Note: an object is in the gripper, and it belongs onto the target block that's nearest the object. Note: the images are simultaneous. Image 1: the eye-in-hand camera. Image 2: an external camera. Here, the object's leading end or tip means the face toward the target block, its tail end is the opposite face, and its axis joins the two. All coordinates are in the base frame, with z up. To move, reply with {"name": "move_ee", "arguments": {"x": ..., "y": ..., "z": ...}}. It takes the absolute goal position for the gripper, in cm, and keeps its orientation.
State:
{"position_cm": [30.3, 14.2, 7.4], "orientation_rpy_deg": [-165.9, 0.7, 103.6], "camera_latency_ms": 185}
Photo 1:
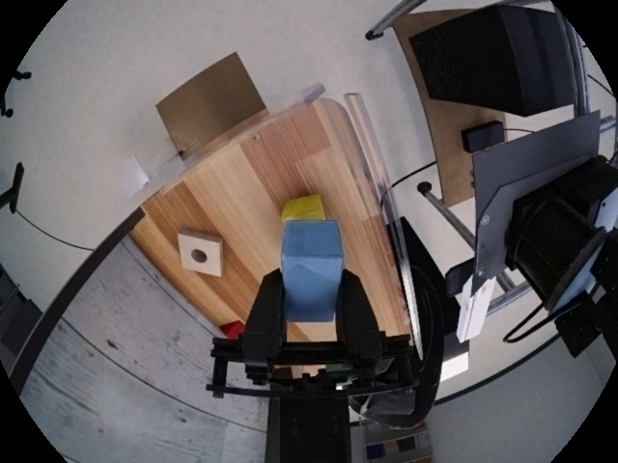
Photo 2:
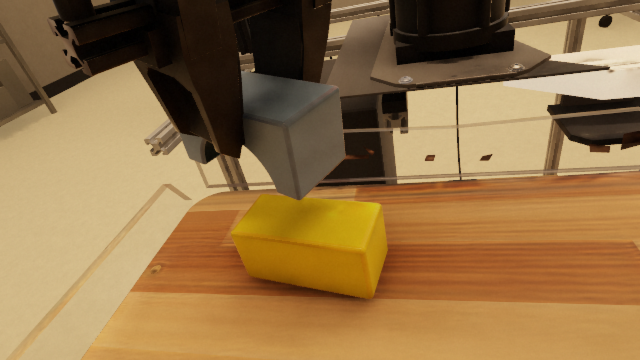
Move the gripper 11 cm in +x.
{"name": "move_ee", "arguments": {"x": 41.3, "y": 14.2, "z": 7.4}}

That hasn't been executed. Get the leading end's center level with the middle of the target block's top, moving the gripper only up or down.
{"name": "move_ee", "arguments": {"x": 30.3, "y": 14.2, "z": 4.7}}
